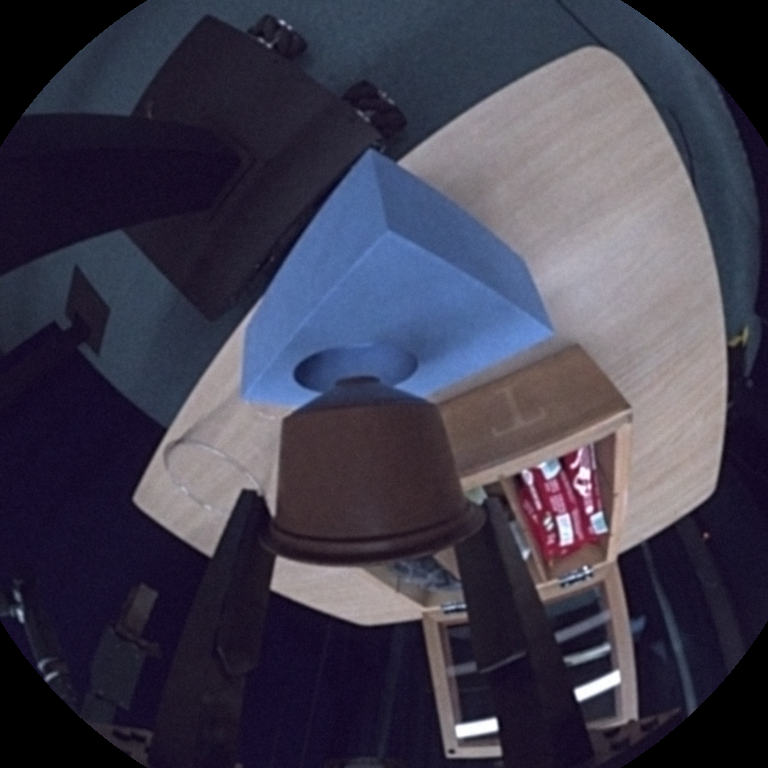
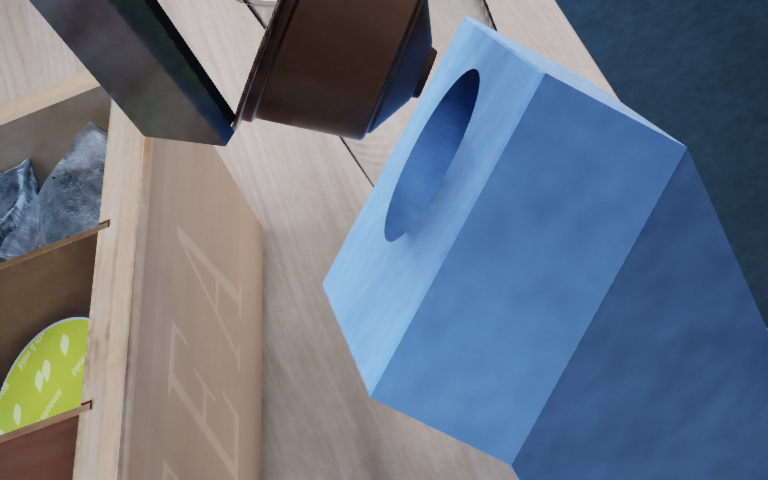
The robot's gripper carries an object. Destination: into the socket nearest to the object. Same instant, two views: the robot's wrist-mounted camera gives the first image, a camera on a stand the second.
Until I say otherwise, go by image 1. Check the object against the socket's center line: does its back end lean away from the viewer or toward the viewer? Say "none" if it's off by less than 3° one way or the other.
Away

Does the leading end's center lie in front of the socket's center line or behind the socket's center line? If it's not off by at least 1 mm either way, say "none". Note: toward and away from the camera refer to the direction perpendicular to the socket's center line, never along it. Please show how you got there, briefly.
Image 1: leading end at [357, 380], socket at [356, 373]
Image 2: leading end at [428, 74], socket at [431, 155]
Let g be the gap along the axis, d the offset away from image 1's camera, and s the offset to the right in image 1
s ≈ 0.2 mm
In image 1 it looks 1.6 mm out along the axis: 0.92 g + 0.38 d = 1.6
In image 2 it looks -15.3 mm across the axis (down is positive): 0.5 d + 0.86 s = -15.3
Solving: g = 14.5 mm, d = -30.9 mm
So: In front

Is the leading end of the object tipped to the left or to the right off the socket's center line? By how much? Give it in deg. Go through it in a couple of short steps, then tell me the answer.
Leading end at [357, 380]
30 mm back along its center line: [369, 502]
If it were straight, that would be at [371, 504]
The difference has a component of 1.0 px to the left
At about 4.3 px/mm, that's 1.0 / 4.3 = 0.2 mm
Its back end leans asin(0.2 / 30) = 0° that way
So: 0°
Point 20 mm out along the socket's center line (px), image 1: [361, 428]
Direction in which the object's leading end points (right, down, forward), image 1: [-0.10, -0.98, 0.16]
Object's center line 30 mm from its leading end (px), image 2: [300, 22]
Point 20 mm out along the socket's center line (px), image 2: [355, 116]
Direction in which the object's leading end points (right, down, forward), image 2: [0.93, 0.37, 0.04]
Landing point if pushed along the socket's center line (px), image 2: [485, 104]
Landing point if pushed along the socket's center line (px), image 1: [352, 329]
